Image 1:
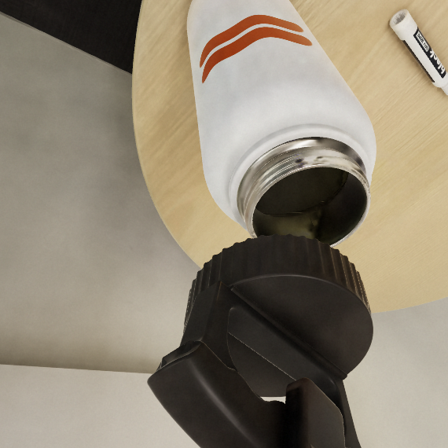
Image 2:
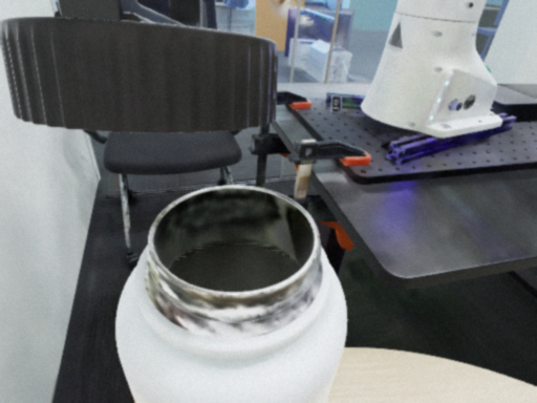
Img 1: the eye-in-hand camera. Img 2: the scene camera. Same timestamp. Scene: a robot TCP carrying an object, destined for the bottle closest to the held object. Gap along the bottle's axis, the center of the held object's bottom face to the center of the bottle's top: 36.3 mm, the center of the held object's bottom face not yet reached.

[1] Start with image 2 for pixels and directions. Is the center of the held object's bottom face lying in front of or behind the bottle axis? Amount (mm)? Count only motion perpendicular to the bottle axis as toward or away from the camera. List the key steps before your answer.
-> Image 2: leading end at [159, 113], bottle at [235, 228]
Image 1: leading end at [277, 302], bottle at [311, 215]
Let g be the gap along the axis, d the offset away from image 2's camera, and s the offset to the right in image 2
s ≈ -21.6 mm
In image 2 it looks 33.8 mm out along the axis: 0.77 g + 0.63 d + 0.08 s = 33.8
In image 1 it looks 27.6 mm out along the axis: 0.73 g - 0.58 d - 0.36 s = 27.6
Solving: g = 36.5 mm, d = 11.8 mm
So: Behind, 11.8 mm
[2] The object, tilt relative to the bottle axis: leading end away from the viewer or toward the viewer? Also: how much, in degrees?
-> Toward, 14°
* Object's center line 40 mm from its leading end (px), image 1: [282, 395]
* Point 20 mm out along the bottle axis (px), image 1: [323, 248]
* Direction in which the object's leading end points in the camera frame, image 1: [-0.07, -0.57, 0.82]
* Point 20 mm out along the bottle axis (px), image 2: [236, 178]
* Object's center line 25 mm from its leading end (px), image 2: [152, 18]
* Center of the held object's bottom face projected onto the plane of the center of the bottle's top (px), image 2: [171, 212]
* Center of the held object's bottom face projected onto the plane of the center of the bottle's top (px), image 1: [261, 236]
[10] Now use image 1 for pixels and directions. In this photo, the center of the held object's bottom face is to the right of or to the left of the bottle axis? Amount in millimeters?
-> Left, 24.4 mm
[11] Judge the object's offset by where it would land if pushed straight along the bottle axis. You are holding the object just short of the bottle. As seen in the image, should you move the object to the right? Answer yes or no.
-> Yes
